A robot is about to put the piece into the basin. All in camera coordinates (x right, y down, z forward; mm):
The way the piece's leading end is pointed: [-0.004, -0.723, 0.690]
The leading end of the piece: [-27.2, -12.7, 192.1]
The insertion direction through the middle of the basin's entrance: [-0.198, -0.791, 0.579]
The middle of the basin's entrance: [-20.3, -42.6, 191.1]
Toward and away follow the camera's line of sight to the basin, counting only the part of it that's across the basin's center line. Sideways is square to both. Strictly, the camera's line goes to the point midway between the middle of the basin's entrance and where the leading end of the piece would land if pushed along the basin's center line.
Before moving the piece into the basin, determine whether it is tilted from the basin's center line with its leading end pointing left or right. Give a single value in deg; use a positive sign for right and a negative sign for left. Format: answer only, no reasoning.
11
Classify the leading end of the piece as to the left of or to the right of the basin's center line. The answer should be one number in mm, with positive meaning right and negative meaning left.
-12
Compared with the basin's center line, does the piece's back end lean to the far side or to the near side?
Near side
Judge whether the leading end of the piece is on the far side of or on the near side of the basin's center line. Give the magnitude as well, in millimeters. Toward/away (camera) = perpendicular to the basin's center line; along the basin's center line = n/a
Far side, 18 mm
